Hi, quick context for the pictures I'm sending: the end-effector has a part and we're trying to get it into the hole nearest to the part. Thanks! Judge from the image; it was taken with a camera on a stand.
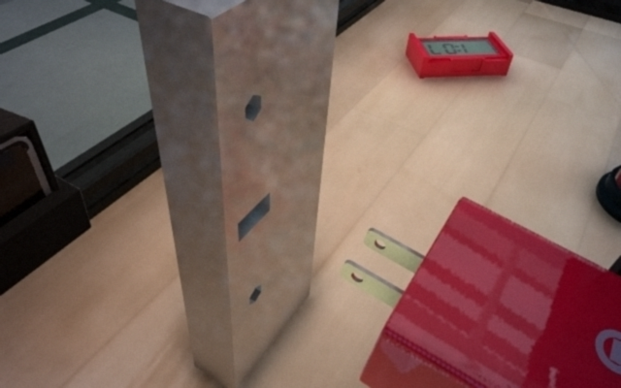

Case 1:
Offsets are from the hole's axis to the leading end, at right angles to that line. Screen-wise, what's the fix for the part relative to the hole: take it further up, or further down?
Take it further down on the screen.
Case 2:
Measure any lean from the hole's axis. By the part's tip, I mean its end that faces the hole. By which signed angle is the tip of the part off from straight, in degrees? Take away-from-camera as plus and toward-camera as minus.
-5°
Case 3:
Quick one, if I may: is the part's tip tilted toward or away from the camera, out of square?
Toward
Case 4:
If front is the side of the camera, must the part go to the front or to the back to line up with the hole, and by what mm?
To the back, 1.5 mm.
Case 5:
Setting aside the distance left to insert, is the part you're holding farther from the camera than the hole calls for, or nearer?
Nearer
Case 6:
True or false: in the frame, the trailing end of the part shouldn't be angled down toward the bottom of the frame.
True
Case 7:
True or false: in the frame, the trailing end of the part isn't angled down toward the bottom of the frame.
False
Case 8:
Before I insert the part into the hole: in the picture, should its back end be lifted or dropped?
Lifted
